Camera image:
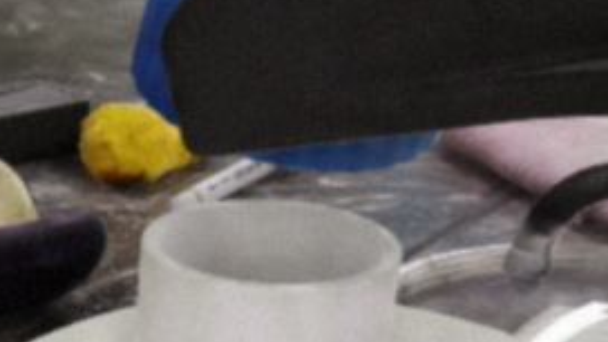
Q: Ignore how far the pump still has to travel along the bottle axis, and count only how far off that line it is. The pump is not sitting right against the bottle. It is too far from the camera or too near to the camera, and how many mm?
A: Too near to the camera, by 1.8 mm.
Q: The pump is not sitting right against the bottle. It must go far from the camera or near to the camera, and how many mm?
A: Far from the camera, by 1.8 mm.
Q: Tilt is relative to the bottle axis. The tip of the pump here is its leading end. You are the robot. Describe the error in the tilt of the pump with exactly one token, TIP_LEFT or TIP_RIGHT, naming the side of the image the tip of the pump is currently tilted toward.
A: TIP_LEFT
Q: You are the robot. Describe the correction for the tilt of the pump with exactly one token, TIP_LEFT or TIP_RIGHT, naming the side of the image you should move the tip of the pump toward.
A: TIP_RIGHT
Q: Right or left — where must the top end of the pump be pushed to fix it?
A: It must be pushed to the left.
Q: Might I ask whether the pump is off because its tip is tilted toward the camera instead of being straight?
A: No
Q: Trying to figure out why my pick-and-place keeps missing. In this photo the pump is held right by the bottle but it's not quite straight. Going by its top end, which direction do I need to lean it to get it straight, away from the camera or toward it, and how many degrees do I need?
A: Away from the camera, 10°
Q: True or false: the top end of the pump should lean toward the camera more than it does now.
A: False
